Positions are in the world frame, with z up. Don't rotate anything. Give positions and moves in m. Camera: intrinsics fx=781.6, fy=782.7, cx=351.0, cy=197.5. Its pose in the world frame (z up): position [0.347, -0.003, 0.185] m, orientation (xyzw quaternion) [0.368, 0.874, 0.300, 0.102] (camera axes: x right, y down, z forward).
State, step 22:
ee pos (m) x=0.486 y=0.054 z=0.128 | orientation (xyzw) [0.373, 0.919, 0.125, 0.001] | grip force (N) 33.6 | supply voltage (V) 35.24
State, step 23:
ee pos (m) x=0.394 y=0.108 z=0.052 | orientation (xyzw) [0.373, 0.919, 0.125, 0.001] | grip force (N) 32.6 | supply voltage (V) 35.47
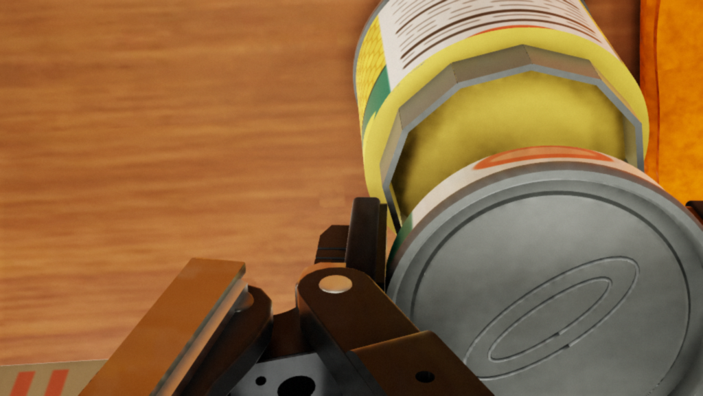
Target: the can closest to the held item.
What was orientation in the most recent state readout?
[0.373, 0.919, 0.125, 0.001]

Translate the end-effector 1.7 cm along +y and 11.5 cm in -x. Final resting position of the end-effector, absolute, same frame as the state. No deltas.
x=0.279 y=0.125 z=0.052

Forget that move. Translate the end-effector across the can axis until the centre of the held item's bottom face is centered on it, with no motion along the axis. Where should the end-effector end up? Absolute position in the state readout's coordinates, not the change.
x=0.387 y=0.098 z=0.052

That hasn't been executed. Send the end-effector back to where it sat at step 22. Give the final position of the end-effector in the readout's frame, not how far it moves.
x=0.486 y=0.054 z=0.128
